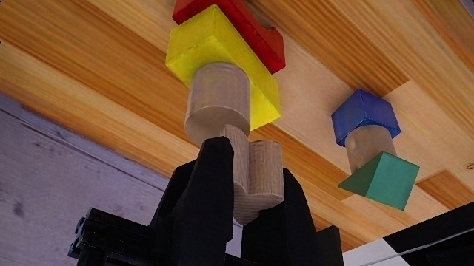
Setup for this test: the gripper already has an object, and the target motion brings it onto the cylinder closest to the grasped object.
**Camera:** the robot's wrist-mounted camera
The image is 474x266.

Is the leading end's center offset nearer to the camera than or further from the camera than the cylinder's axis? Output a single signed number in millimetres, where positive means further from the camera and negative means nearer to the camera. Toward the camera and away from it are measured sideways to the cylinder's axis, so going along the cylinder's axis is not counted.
-4.5

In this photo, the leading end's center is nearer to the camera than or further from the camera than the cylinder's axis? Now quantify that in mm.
4.5 mm nearer

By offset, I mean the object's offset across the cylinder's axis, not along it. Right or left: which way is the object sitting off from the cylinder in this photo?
right

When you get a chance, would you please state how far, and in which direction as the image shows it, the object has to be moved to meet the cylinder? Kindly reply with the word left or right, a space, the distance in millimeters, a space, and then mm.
left 10.0 mm

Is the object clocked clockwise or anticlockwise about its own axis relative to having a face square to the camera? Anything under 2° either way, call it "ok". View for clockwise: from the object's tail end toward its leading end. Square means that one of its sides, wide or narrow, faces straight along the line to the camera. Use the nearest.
clockwise

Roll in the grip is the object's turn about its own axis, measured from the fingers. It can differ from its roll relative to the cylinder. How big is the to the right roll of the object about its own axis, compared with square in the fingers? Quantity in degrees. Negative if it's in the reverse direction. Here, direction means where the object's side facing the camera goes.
-11.2

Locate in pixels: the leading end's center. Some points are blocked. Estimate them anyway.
(240, 152)

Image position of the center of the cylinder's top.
(217, 130)

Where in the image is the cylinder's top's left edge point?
(183, 128)

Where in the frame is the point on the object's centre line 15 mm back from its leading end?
(239, 183)

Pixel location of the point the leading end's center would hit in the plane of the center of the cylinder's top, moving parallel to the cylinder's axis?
(241, 123)

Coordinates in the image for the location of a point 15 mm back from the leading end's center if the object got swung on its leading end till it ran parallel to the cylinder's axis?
(240, 183)
